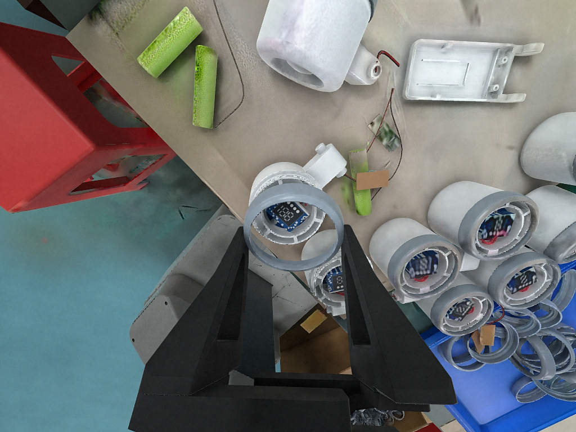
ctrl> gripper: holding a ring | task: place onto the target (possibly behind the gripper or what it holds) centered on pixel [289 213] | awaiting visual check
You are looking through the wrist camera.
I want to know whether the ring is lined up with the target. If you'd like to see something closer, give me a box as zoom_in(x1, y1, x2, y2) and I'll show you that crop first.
zoom_in(220, 80, 400, 260)
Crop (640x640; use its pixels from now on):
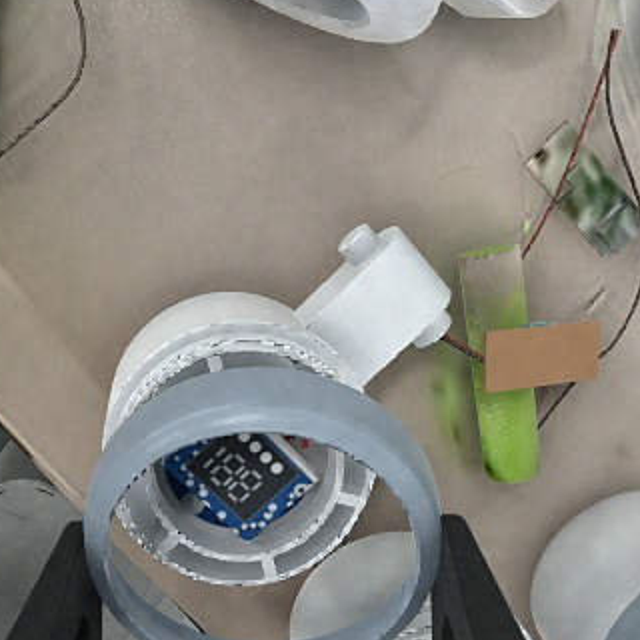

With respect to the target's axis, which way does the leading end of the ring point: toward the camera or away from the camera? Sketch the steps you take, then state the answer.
Leading end at (262, 524)
10 mm back along its center line: (260, 561)
If it were straight, that would be at (269, 549)
The difference has a component of 9.5 px away from the camera
At about 5.52 px/mm, that's 9.5 / 5.52 = 1.7 mm
Its rear end leans asin(1.7 / 10) = 10° that way, so its leading end points toward the camera
Answer: Toward

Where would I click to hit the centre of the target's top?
(245, 473)

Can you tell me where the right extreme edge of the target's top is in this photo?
(371, 437)

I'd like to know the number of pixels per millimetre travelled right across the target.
5.0

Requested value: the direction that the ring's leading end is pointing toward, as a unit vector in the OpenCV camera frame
[0.05, -0.56, 0.83]

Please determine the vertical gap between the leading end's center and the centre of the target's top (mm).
23.1 mm

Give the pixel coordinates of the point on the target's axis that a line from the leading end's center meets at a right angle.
(259, 521)

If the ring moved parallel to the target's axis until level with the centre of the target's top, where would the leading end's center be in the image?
(248, 476)
